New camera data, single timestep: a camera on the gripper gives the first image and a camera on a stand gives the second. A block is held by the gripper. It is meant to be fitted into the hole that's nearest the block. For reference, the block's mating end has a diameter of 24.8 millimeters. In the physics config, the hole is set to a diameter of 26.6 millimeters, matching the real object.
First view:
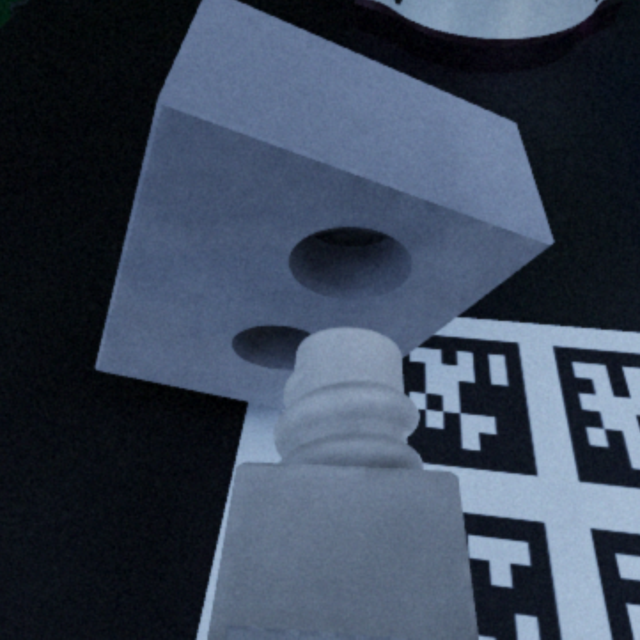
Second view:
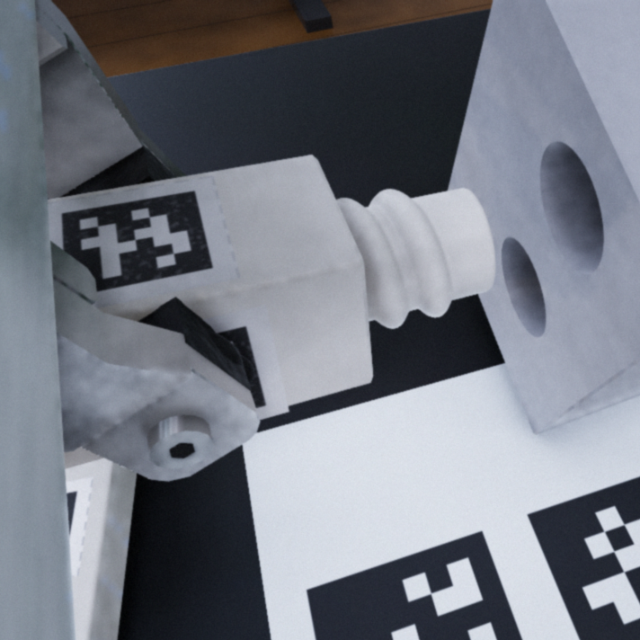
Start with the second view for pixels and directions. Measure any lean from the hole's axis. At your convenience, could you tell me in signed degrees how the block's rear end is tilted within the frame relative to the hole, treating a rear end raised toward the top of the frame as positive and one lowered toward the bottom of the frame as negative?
+3°
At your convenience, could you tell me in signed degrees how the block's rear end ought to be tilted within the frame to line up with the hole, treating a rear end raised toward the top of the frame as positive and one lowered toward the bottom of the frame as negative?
-3°
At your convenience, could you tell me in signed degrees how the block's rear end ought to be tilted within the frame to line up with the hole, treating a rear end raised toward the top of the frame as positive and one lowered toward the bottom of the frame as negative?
-3°
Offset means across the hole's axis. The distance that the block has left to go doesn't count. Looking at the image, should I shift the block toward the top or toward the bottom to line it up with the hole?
Shift it toward the top of the image.
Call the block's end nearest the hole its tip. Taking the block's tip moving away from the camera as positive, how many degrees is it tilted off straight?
3°
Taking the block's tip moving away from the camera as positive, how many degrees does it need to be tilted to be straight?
-3°
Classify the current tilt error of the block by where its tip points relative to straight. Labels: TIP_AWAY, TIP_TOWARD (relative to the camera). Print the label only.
TIP_AWAY
